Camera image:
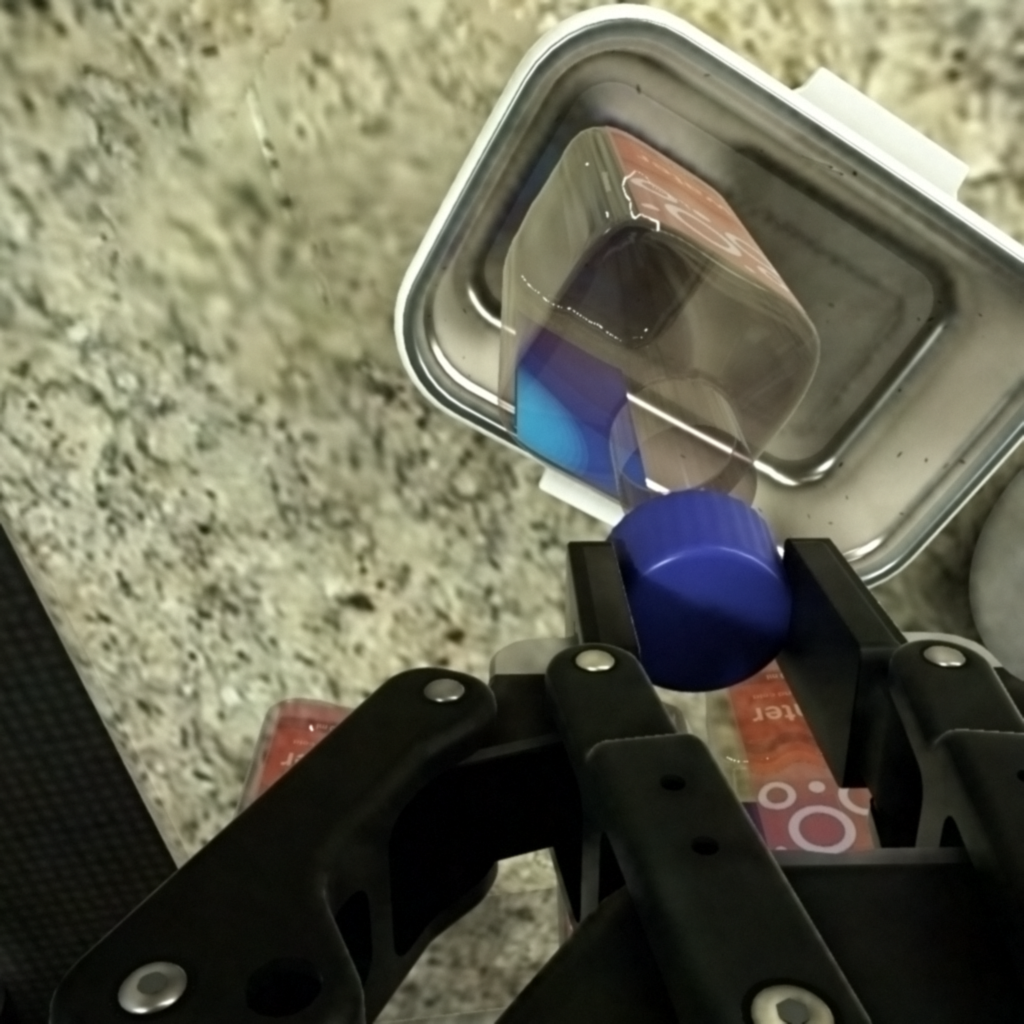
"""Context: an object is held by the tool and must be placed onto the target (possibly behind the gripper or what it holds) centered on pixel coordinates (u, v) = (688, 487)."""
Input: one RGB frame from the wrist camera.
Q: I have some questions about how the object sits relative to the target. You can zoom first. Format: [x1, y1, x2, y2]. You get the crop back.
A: [500, 370, 820, 690]
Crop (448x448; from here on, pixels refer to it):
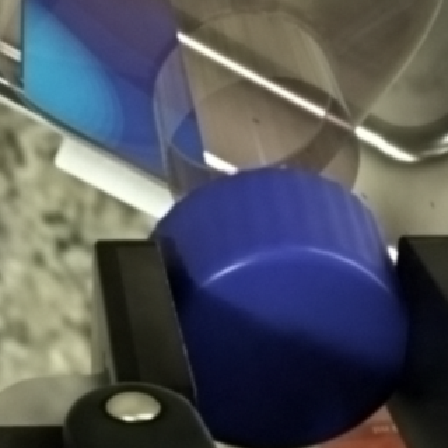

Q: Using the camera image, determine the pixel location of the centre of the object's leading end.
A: (262, 275)

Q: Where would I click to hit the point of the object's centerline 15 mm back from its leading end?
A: (281, 349)

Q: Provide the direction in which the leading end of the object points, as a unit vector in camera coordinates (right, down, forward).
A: [-0.01, -0.52, 0.85]

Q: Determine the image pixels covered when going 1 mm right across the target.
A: 7.7

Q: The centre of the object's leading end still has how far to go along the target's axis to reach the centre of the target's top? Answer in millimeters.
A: 17.3 mm

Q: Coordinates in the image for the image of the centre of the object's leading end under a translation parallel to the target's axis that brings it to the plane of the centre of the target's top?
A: (244, 205)

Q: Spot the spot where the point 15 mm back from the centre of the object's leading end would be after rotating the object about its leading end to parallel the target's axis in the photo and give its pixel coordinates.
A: (280, 345)

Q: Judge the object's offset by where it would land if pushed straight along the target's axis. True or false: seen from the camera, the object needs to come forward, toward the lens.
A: True

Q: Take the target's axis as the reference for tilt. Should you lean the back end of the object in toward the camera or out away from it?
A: toward

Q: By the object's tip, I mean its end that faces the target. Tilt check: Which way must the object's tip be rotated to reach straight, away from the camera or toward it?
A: The tip must be rotated 2.0° away from the camera.

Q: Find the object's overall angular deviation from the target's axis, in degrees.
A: 2.0°
